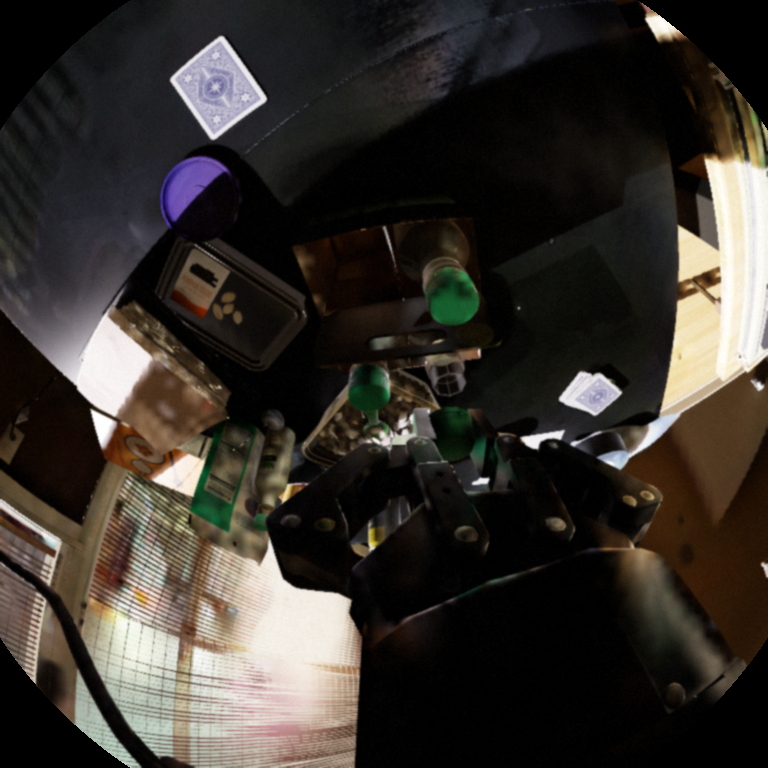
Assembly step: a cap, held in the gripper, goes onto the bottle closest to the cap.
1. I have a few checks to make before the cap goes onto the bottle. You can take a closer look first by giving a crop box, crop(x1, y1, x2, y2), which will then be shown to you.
crop(370, 340, 500, 470)
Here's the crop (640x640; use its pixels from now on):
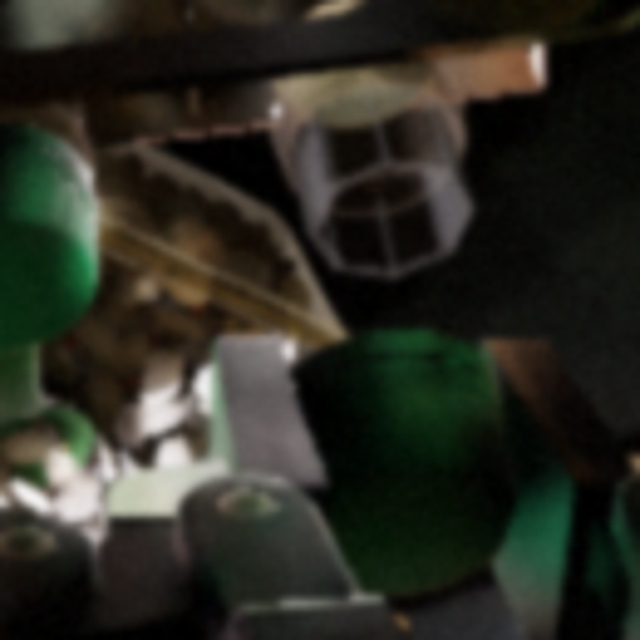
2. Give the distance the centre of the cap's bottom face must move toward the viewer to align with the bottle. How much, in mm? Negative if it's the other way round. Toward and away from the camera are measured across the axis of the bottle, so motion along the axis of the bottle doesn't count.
-1.7
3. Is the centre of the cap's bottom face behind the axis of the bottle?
No
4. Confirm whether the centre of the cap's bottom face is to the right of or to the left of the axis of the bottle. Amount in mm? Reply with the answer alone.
Left, 4.9 mm
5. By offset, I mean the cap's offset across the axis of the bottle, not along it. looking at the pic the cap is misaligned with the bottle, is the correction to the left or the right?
to the right
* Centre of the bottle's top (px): (389, 221)
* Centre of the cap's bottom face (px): (383, 402)
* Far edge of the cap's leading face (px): (397, 466)
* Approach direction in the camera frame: [-0.02, -0.70, 0.71]
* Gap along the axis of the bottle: 28.3 mm
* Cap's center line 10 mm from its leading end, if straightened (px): (397, 476)
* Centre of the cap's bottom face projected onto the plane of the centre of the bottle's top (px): (348, 219)
